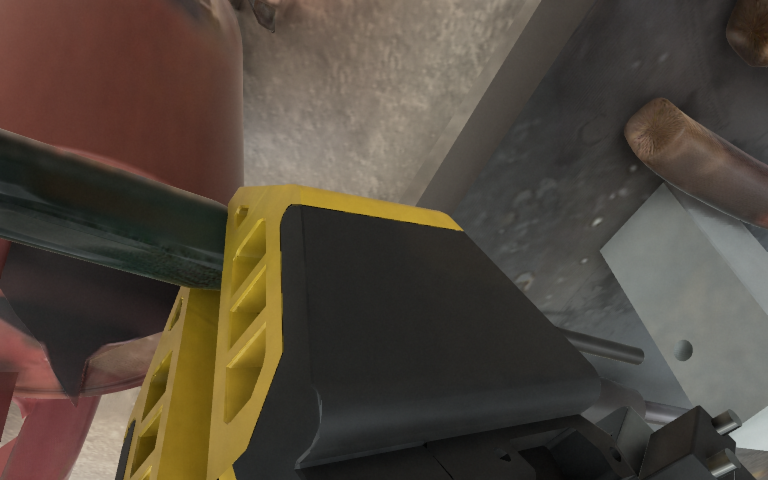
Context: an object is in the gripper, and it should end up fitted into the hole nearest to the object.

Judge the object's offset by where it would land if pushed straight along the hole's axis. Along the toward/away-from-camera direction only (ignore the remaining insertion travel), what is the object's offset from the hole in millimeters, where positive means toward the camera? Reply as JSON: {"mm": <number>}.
{"mm": -4.7}
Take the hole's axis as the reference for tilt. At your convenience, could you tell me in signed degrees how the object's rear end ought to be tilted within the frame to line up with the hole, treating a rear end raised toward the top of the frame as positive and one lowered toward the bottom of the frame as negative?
-3°
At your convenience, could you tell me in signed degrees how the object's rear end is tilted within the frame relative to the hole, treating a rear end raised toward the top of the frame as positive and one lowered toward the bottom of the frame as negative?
+3°
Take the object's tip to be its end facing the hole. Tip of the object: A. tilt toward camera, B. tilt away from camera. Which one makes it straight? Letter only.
A
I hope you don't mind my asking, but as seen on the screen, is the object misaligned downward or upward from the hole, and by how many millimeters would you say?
Downward, 4.2 mm
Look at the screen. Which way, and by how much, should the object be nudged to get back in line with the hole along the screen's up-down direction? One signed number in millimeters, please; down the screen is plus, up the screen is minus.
-4.2 mm
